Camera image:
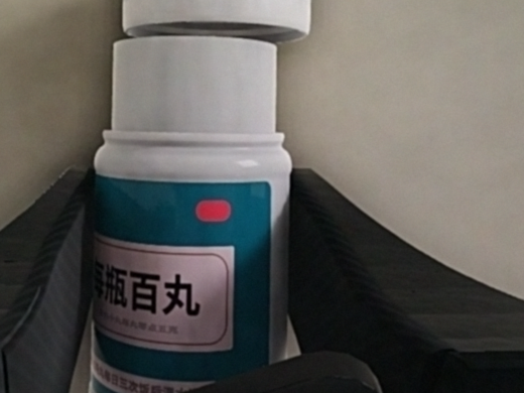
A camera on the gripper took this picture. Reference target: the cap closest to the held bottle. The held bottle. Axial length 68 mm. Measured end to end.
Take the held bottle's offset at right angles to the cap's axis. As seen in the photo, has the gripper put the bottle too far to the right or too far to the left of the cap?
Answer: It has put it too far to the left.
